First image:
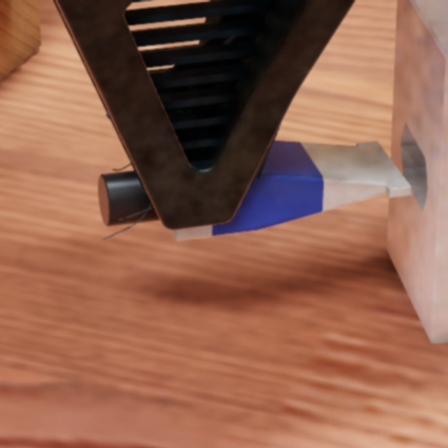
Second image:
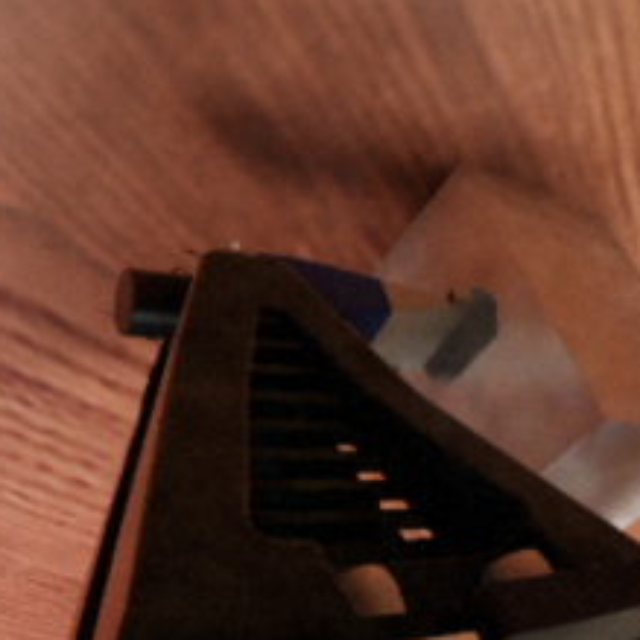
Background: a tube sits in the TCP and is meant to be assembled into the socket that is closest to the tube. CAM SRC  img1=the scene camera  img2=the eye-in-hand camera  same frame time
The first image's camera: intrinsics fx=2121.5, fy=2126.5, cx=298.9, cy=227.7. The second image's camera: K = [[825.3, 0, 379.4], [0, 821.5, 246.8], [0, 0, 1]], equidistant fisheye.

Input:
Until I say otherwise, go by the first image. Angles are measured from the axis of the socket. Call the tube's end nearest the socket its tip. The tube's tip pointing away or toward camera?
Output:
away
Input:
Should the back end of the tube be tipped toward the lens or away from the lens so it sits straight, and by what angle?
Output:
Away from the lens, 6°
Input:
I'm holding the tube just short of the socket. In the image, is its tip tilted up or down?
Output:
Up
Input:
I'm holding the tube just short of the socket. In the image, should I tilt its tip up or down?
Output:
Down
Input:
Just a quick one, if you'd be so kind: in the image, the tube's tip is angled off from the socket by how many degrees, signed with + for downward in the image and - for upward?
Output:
-2°
